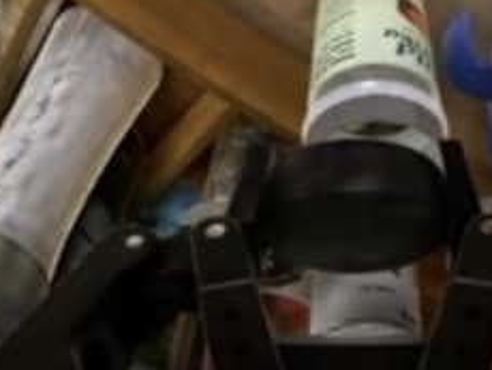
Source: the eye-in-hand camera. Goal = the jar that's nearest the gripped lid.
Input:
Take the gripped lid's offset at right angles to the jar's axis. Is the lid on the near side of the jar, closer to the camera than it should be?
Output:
Yes
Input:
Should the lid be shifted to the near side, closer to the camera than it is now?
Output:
No
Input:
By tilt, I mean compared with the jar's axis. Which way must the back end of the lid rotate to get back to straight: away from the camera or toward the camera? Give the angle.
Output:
Toward the camera, 9°
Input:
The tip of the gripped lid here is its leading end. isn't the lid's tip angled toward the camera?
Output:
yes
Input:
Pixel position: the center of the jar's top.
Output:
[376, 171]
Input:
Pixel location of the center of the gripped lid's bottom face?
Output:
[354, 191]
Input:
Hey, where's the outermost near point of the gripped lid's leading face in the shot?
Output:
[352, 137]
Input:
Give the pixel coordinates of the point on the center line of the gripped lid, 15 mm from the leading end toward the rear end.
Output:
[354, 237]
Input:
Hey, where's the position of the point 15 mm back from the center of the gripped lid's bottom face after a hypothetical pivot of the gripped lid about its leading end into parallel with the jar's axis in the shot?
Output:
[354, 232]
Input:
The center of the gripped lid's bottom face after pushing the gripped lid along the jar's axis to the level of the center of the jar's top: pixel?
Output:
[354, 157]
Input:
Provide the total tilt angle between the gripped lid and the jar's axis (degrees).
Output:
9 degrees
